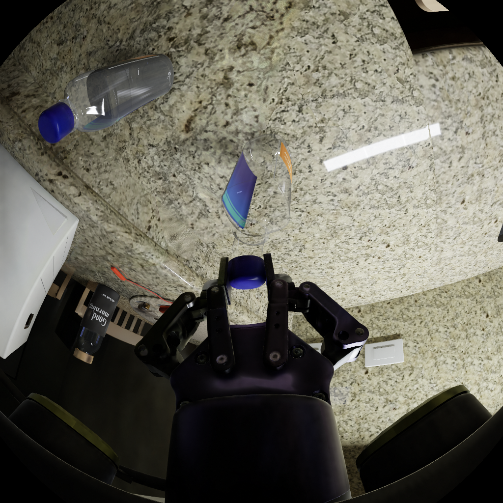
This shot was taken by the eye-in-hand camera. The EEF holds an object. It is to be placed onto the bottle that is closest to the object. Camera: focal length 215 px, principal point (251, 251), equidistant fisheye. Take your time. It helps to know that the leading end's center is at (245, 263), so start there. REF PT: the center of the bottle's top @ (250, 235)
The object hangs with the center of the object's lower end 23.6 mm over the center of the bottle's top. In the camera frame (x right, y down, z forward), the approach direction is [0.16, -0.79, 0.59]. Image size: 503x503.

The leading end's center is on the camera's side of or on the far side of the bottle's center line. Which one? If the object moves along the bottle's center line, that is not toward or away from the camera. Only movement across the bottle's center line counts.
far side
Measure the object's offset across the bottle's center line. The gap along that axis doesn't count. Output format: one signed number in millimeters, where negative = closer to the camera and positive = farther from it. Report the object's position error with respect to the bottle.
8.8
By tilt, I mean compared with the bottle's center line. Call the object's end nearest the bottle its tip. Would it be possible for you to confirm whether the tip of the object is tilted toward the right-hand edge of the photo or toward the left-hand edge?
It is tilted toward the left-hand edge.
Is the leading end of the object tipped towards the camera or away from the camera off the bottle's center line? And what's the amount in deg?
towards, 7°
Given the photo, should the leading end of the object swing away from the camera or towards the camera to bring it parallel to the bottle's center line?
away
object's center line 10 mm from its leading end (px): (246, 274)
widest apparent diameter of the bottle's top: 35 px
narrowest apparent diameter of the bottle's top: 22 px
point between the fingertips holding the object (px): (246, 264)
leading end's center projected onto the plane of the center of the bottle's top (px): (250, 241)
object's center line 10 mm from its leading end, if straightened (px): (243, 273)
